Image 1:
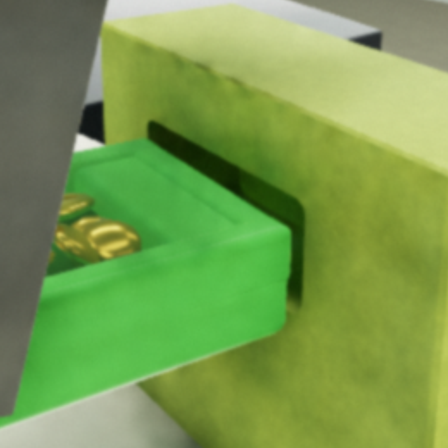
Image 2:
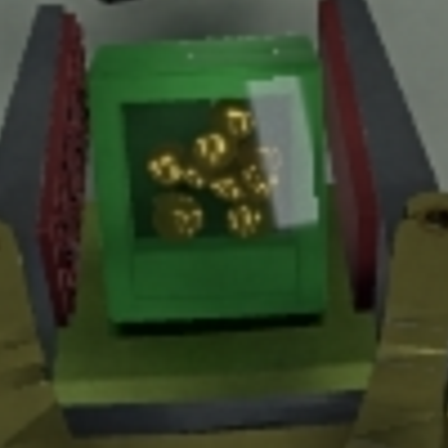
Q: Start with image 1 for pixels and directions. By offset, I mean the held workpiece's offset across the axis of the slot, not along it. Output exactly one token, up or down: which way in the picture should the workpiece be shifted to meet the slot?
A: up
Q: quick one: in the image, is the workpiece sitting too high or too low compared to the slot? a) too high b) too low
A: b
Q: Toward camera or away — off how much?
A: 0.9 mm away from the camera.
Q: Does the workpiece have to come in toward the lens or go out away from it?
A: in
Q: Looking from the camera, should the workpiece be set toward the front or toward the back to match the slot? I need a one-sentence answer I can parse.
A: It should be set toward the front.
